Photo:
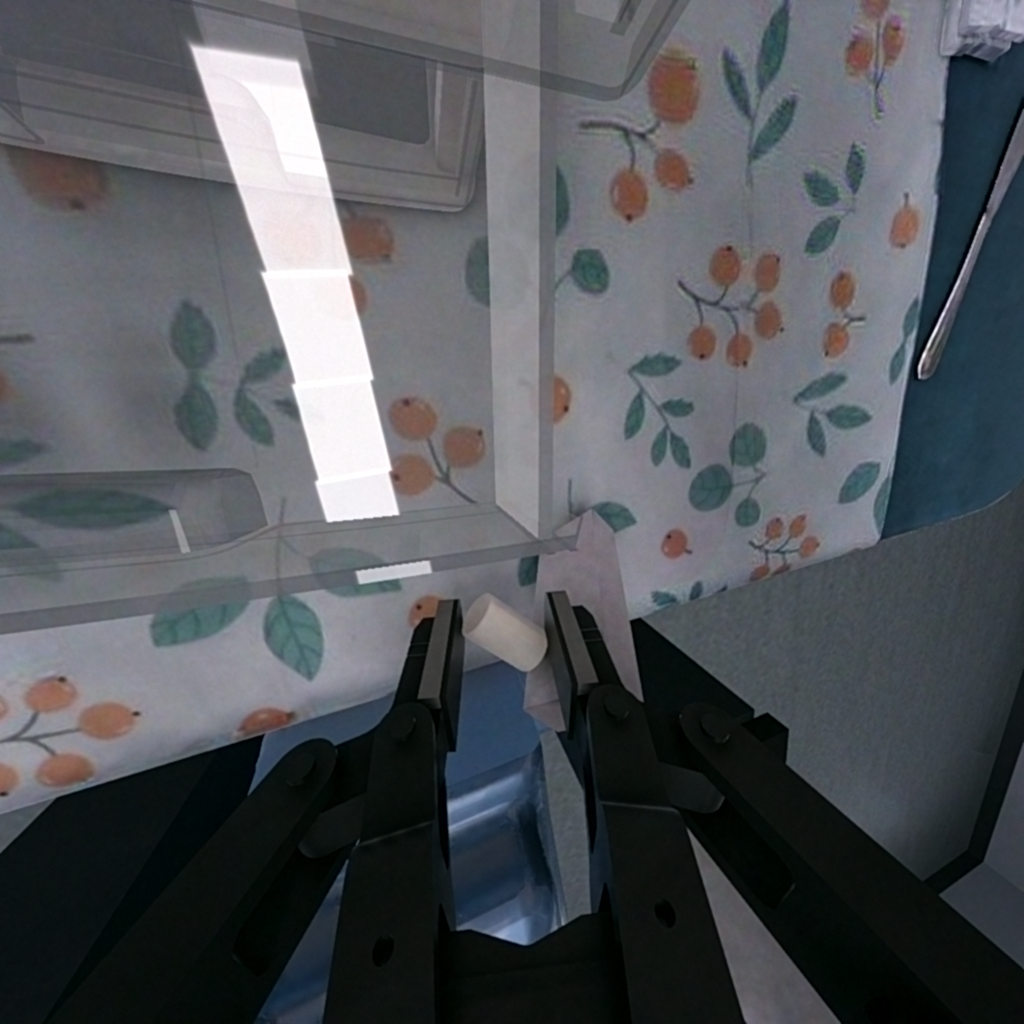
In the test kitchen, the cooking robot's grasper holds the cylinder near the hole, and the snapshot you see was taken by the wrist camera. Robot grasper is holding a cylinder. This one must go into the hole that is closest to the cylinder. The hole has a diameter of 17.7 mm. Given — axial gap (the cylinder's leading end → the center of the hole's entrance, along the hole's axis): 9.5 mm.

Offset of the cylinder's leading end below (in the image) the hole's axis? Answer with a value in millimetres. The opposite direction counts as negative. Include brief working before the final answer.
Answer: Leading end at (533, 649), hole at (557, 648)
Gap along the axis ≈ 9.5 mm
Pushed straight in, it lands at (549, 662)
Its miss has a component of 15.6 px down in the image
Scale that way ≈ 2.74 px/mm
Offset = 15.6 / 2.74 = 5.7 mm
Final answer: 5.7
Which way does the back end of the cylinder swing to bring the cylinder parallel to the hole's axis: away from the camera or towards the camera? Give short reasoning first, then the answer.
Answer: Leading end at (533, 649)
20 mm back along its center line: (491, 623)
If it were straight, that would be at (494, 621)
The difference has a component of 1.7 px away from the camera
At about 1.44 px/mm, that's 1.7 / 1.44 = 1.2 mm
Its back end leans asin(1.2 / 20) = 3° that way, so its leading end points towards the camera
Final answer: Towards
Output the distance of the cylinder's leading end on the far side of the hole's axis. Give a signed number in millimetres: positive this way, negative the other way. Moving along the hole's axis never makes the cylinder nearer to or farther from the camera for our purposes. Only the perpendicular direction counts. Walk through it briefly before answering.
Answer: Leading end at (533, 649), hole at (557, 648)
Gap along the axis ≈ 9.5 mm
Pushed straight in, it lands at (549, 662)
Its miss has a component of 0.2 px towards the camera
Scale that way ≈ 1.81 px/mm
Offset = 0.2 / 1.81 = 0.1 mm
Final answer: -0.1
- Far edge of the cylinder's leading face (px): (523, 642)
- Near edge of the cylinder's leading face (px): (543, 658)
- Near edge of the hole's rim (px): (571, 658)
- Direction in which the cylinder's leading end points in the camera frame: [0.75, 0.59, 0.30]
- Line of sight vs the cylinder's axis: 56°
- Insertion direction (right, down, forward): [0.69, 0.64, 0.34]
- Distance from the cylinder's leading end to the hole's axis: 5.7 mm
